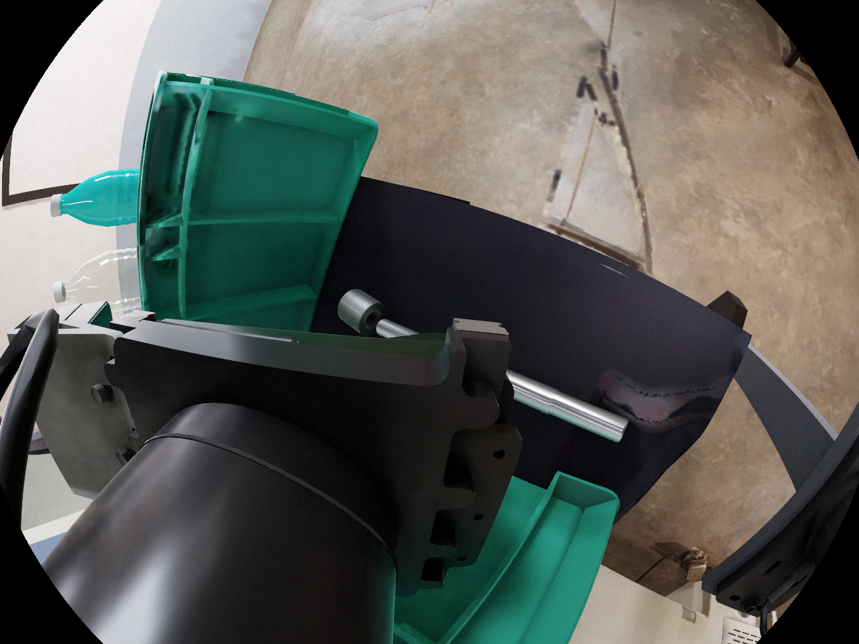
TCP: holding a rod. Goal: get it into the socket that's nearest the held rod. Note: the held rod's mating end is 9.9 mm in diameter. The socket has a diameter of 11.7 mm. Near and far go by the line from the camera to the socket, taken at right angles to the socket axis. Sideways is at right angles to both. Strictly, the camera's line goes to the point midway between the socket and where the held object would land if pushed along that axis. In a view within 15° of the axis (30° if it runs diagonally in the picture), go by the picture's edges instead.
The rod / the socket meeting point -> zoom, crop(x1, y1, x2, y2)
crop(330, 270, 430, 370)
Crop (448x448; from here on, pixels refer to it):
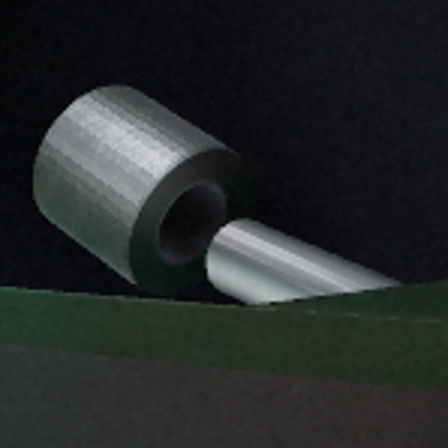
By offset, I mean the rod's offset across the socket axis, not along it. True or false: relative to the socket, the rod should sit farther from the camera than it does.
False
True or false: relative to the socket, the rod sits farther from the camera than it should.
True
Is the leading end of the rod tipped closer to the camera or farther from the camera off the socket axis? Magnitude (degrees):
Farther, 12°
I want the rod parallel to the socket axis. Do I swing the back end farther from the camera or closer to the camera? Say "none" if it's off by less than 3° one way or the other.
Farther
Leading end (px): [232, 253]
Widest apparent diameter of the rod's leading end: 77 px
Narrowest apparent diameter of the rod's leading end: 56 px
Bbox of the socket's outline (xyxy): [158, 183, 225, 263]
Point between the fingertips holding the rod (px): [431, 362]
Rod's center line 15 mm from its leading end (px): [309, 288]
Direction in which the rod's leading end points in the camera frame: [-0.72, -0.27, 0.63]
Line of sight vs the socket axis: 53°
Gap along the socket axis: 6.8 mm
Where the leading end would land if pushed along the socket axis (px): [197, 229]
